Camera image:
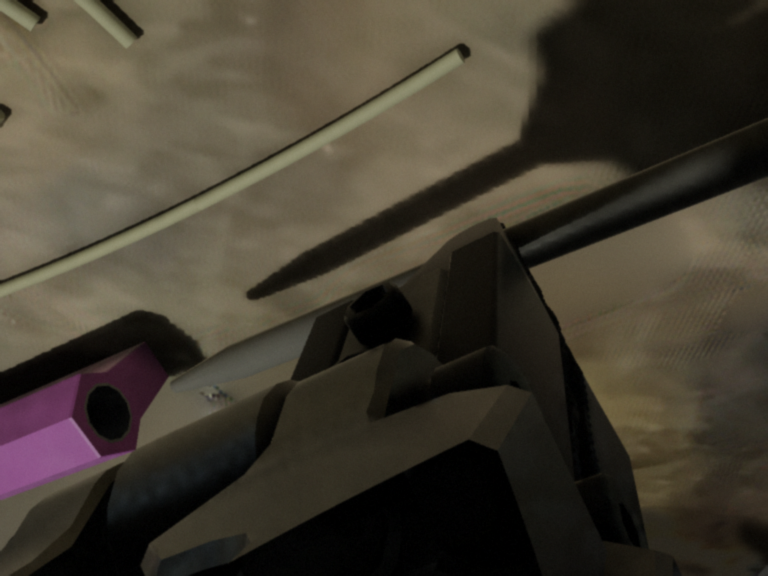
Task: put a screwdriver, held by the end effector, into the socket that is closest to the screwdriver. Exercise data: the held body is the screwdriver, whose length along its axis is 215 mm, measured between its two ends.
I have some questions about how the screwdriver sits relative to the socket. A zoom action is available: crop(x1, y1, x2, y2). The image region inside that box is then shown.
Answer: crop(30, 250, 350, 570)
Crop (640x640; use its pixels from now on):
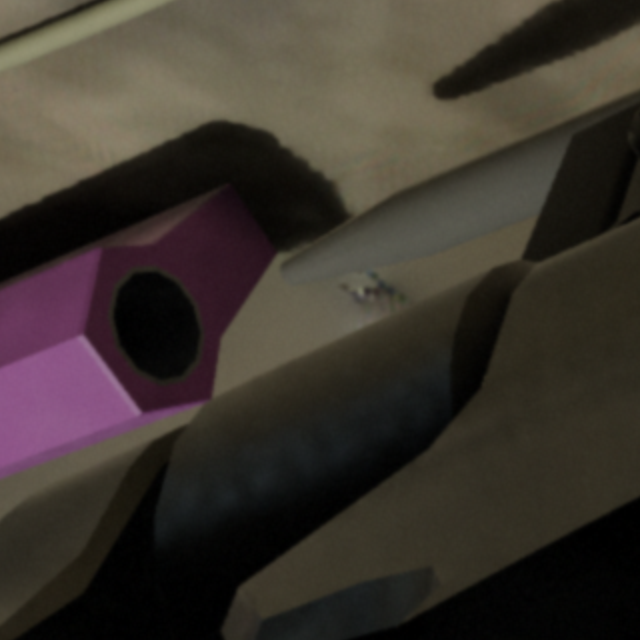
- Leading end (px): (291, 272)
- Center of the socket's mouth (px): (158, 324)
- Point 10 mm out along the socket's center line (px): (240, 291)
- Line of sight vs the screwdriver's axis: 44°
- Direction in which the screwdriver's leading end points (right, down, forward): [-0.80, 0.33, 0.49]
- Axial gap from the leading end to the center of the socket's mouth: 18.3 mm
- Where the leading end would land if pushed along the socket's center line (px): (135, 334)
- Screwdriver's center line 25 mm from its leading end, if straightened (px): (531, 176)
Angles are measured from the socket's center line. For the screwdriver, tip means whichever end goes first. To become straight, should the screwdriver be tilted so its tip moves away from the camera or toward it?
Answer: It should be tilted so its tip moves toward the camera.
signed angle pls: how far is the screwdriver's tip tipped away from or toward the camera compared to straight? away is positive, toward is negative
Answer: +8°
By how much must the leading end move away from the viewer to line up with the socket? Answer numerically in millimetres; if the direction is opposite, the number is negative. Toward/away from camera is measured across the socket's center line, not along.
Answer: +3.0
